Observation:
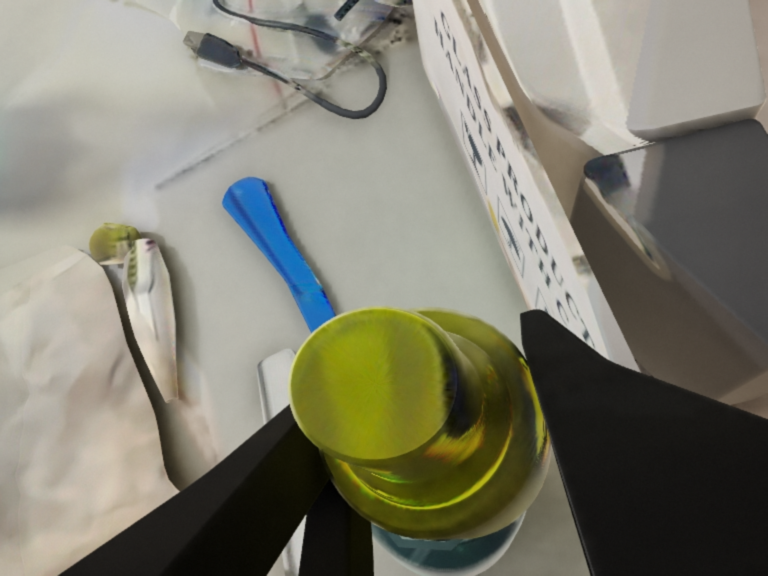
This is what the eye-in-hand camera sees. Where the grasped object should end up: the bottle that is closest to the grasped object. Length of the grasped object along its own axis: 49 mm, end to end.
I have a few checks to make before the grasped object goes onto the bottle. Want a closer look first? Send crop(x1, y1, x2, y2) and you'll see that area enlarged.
crop(330, 266, 640, 576)
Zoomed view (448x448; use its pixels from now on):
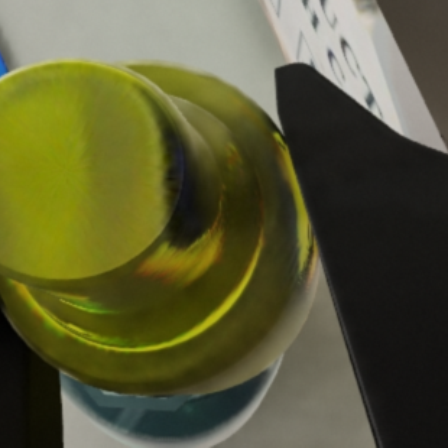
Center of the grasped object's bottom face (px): (179, 248)
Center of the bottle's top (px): (141, 315)
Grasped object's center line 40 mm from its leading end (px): (91, 192)
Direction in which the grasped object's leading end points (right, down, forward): [0.24, 0.27, 0.93]

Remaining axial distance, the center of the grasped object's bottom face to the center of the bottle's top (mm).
Hard to tell from nearly end-on: roughly 18 to 34 mm. A look from the side would settle it.
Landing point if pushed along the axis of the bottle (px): (183, 273)
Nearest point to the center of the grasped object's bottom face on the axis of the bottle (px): (130, 298)

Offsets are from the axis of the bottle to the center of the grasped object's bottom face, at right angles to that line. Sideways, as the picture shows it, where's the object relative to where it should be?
Too far right

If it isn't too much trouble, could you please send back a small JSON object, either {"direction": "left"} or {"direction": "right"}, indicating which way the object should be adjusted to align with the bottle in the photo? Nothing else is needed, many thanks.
{"direction": "left"}

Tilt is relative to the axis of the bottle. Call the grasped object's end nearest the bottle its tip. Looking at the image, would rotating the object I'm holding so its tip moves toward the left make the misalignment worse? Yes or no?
No

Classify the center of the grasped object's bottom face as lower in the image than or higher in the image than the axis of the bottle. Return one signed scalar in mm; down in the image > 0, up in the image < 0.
-5.0

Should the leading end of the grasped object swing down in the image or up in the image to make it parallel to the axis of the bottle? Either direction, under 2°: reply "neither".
neither

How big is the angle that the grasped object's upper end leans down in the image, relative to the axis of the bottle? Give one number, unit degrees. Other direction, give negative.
1
